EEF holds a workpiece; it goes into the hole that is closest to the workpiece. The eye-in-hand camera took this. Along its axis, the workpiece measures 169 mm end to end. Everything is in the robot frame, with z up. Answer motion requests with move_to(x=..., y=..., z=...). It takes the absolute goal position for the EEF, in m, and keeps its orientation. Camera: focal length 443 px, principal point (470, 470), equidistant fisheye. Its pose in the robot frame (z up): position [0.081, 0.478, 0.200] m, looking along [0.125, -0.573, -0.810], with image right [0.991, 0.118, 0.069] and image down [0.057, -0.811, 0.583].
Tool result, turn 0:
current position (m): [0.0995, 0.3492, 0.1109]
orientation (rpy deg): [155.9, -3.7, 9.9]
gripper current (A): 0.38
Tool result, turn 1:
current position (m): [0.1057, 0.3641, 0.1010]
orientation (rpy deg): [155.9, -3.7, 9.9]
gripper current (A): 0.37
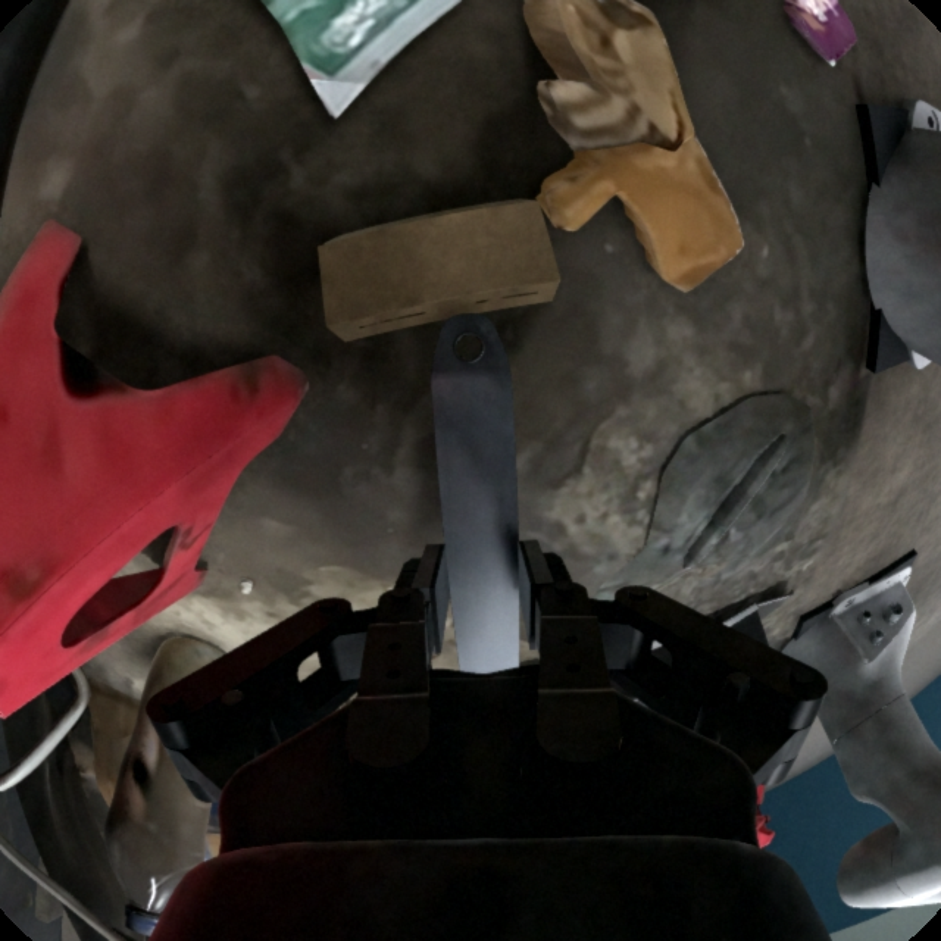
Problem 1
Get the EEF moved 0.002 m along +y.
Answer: move_to(x=0.1057, y=0.3661, z=0.1010)
